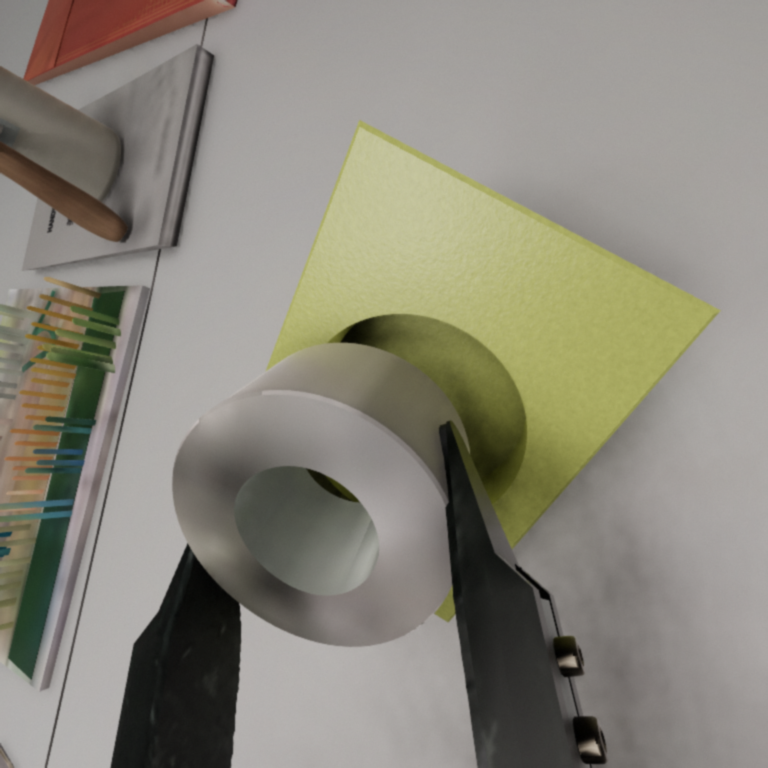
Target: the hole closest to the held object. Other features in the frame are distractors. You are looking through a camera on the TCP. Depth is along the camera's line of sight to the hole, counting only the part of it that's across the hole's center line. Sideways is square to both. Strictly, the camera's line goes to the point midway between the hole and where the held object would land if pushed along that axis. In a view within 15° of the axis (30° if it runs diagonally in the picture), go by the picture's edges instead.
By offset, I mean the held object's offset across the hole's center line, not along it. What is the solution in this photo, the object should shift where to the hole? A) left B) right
B
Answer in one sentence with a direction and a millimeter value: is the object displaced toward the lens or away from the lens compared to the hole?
It is displaced 10.9 mm away from the lens.
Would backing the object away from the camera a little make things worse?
Yes
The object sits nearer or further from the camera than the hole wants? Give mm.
Further, 10.9 mm.
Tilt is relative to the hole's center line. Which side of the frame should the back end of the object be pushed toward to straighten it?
Left
